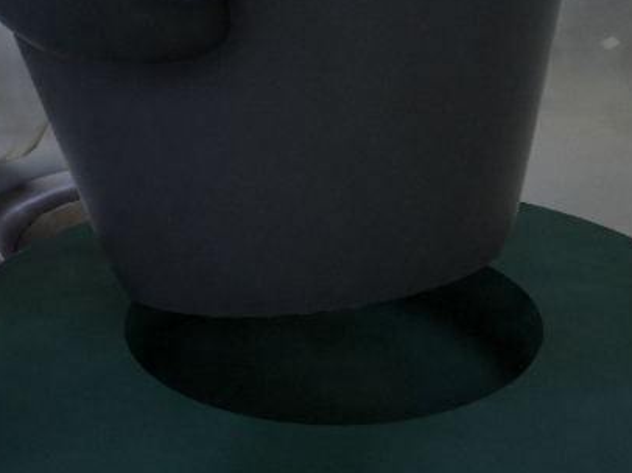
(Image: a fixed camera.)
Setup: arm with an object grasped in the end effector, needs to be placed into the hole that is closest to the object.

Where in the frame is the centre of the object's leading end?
(309, 260)
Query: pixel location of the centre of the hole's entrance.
(329, 311)
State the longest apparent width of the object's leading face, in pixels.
386 px
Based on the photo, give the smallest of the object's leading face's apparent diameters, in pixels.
100 px
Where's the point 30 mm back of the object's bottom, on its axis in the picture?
(288, 44)
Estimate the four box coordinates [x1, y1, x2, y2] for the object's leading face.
[123, 215, 507, 324]
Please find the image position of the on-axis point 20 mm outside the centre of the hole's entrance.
(332, 182)
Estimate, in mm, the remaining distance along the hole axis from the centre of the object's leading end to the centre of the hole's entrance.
7.5 mm
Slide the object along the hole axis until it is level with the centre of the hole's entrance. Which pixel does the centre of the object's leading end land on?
(308, 305)
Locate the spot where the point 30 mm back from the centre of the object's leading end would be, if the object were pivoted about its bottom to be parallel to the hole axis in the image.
(312, 46)
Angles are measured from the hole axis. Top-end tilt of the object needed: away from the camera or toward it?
The top end needs tilting 9° toward the camera.
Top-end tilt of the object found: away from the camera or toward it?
The top end is tilted 9° away from the camera.
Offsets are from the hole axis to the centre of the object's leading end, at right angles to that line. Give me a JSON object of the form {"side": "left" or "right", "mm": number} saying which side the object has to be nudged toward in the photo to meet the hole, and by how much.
{"side": "right", "mm": 3.1}
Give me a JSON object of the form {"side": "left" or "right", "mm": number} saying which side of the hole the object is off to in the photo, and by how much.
{"side": "left", "mm": 3.1}
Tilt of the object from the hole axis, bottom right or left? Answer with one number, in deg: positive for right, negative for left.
+6
